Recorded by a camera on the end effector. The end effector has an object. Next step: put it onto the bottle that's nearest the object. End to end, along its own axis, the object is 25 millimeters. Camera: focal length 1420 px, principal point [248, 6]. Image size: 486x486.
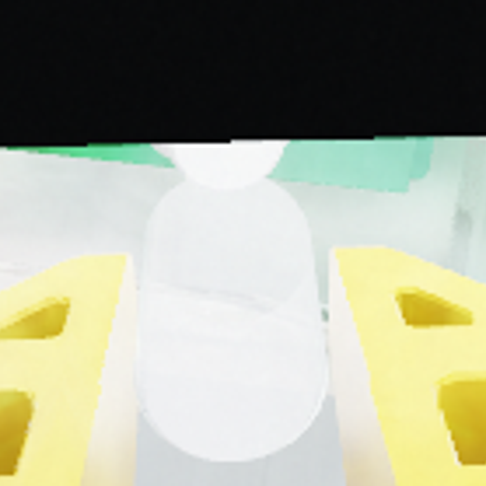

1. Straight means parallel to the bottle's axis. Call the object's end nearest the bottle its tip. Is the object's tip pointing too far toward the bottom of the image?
No

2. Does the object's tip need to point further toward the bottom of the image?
Yes

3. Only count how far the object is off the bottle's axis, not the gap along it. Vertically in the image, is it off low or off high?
Low

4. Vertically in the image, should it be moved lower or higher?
Higher
